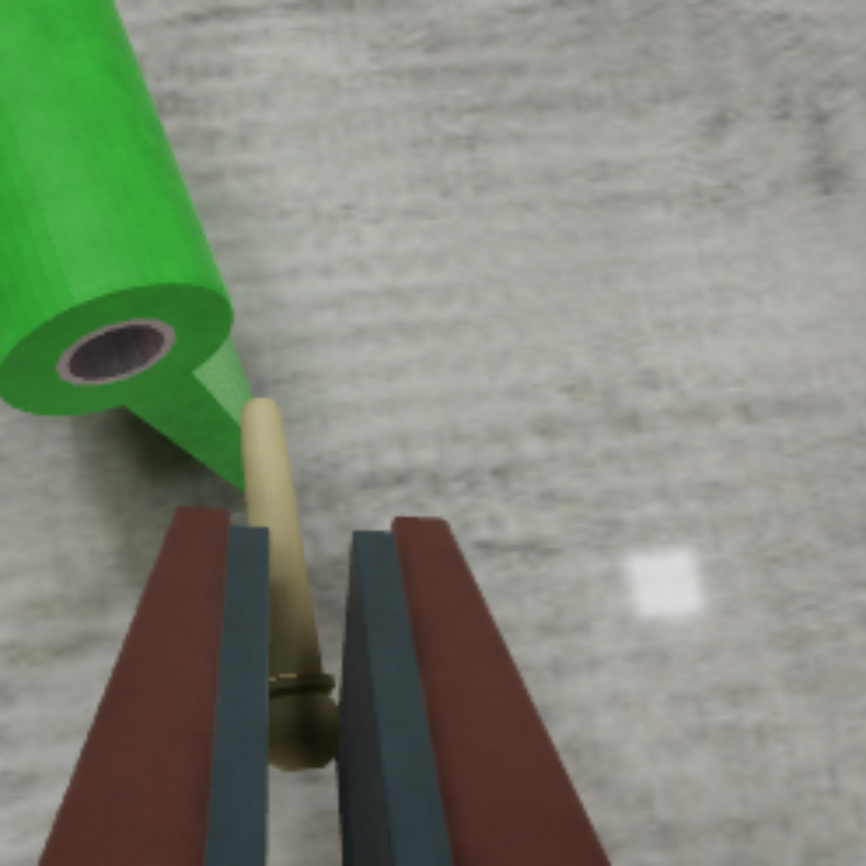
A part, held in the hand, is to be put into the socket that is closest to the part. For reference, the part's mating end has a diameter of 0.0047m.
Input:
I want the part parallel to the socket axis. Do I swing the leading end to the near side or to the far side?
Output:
Far side
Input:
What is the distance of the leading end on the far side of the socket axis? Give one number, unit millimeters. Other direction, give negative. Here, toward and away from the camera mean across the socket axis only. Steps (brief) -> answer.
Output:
Leading end at [258, 402], socket at [116, 353]
Gap along the axis ≈ 6.4 mm
Pushed straight in, it lands at [233, 335]
Its miss has a component of 24.3 px to the far side
Scale that way ≈ 5.36 px/mm
Offset = 24.3 / 5.36 = 4.5 mm
So: 4.5
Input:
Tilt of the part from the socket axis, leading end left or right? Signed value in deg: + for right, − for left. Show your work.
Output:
Leading end at [258, 402]
30 mm back along its center line: [304, 770]
If it were straight, that would be at [391, 743]
The difference has a component of 90.1 px left
At about 13.04 px/mm, that's 90.1 / 13.04 = 6.9 mm
Its tail end leans asin(6.9 / 30) = 13° that way, so its leading end points right
So: 13
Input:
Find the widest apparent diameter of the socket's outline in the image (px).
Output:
100 px
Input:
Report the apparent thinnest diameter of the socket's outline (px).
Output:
45 px
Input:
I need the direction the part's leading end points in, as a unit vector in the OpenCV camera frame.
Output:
[-0.12, -0.97, 0.23]
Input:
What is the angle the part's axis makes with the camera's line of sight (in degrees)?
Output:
73°
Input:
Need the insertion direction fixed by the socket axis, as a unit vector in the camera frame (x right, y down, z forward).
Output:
[-0.33, -0.88, 0.34]
